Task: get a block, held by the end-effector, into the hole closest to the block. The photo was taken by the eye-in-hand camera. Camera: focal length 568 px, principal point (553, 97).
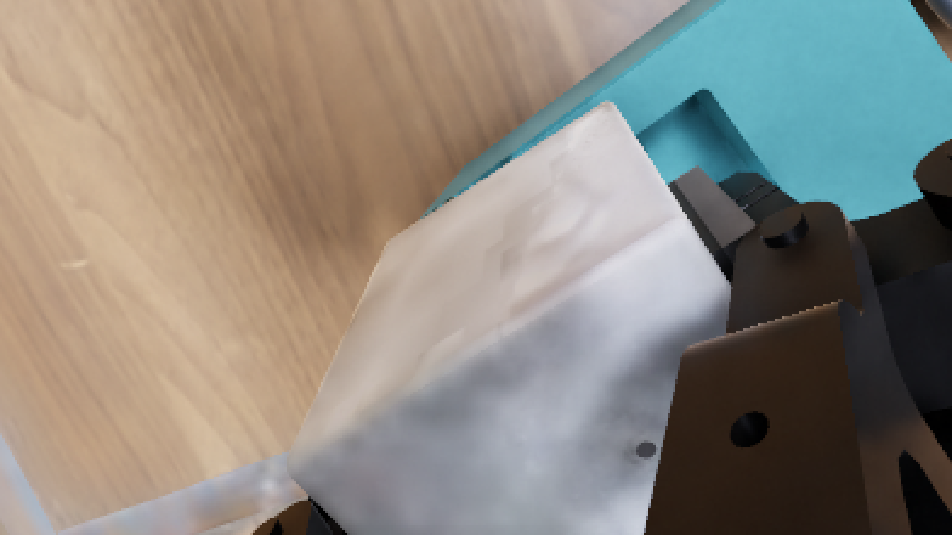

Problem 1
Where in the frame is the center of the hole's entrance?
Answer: (673, 267)
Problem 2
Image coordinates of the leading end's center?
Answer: (567, 269)
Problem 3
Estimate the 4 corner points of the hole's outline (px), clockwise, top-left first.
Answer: (490, 239), (705, 85), (858, 297), (643, 436)
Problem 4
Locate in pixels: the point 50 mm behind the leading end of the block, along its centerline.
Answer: (600, 484)
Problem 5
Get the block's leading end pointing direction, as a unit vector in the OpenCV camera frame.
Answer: [-0.06, -0.24, 0.97]
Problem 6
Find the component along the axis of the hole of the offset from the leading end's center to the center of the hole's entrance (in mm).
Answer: 6.5 mm
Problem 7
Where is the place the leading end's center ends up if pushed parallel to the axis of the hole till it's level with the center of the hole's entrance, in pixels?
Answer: (568, 257)
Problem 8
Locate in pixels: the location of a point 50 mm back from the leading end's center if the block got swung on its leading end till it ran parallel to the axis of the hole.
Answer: (559, 439)
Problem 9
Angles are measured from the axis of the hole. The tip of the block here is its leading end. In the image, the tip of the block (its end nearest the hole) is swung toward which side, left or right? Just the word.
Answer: left
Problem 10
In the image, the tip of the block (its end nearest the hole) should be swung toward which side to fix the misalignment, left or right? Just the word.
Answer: right
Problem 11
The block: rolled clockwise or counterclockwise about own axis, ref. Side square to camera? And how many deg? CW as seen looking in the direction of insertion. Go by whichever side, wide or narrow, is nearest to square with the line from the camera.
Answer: counterclockwise, 25°
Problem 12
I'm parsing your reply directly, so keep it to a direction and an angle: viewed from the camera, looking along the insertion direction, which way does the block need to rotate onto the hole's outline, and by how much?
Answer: counterclockwise 4°
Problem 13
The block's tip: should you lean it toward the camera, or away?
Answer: away
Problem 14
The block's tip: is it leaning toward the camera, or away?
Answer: toward
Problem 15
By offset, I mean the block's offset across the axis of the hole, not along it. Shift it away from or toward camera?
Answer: Away
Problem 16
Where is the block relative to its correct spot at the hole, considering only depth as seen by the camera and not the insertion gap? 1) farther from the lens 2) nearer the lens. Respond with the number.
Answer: 2
